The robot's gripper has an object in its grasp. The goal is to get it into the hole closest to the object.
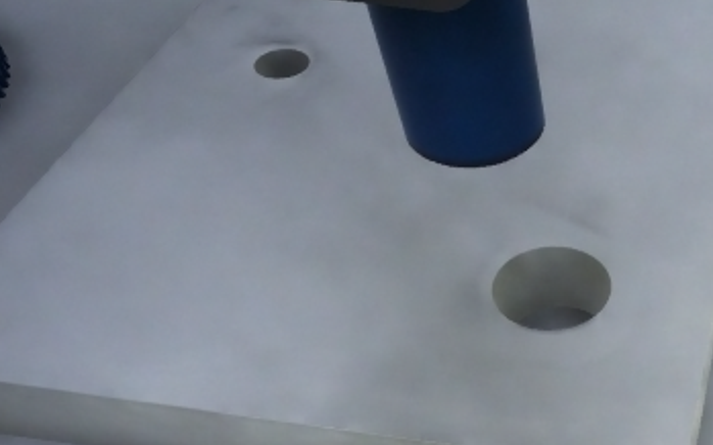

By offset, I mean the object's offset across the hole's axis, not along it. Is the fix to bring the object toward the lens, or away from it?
Away from the lens, 6.1 mm.
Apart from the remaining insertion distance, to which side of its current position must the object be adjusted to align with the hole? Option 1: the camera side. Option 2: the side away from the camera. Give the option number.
2
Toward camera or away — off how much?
6.1 mm toward the camera.
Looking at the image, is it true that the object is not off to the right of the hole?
Yes
